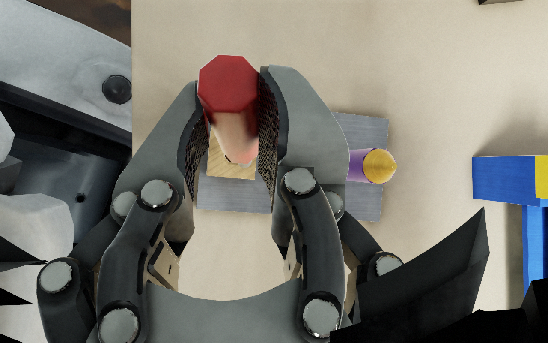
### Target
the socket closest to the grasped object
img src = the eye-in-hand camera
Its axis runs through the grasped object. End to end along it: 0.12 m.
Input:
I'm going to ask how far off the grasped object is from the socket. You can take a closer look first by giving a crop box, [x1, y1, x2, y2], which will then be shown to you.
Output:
[190, 90, 290, 190]
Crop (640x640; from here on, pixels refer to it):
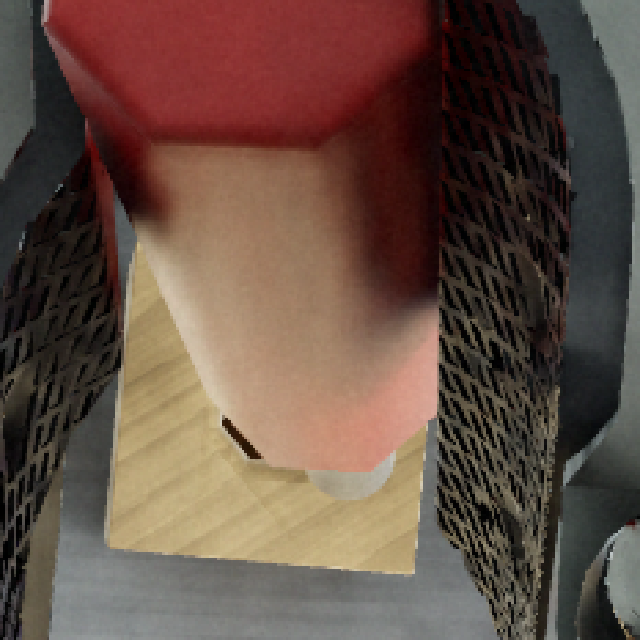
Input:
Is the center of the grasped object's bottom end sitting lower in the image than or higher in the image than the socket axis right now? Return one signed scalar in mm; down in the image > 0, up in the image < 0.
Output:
4.7
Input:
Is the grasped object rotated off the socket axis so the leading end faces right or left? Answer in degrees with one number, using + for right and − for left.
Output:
8
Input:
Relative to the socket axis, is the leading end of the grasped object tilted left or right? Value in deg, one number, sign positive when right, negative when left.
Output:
8
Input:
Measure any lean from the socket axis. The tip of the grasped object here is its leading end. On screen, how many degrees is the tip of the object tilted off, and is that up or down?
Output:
11°, down
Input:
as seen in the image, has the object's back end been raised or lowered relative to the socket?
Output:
it's been raised.
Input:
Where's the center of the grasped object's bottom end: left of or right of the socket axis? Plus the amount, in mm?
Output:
right, 5.8 mm
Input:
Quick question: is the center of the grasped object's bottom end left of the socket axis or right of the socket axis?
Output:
right
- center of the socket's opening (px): (276, 409)
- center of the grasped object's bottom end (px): (349, 456)
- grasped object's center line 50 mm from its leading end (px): (322, 326)
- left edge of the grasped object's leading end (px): (303, 457)
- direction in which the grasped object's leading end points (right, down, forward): [-0.04, 0.16, 0.99]
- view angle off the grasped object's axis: 11 degrees
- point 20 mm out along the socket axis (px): (294, 403)
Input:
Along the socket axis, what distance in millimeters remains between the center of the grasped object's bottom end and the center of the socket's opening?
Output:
Unclear from nearly end-on: about 0 to 19 mm. A side view would help.
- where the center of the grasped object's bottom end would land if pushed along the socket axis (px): (336, 457)
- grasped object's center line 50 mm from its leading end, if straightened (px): (423, 451)
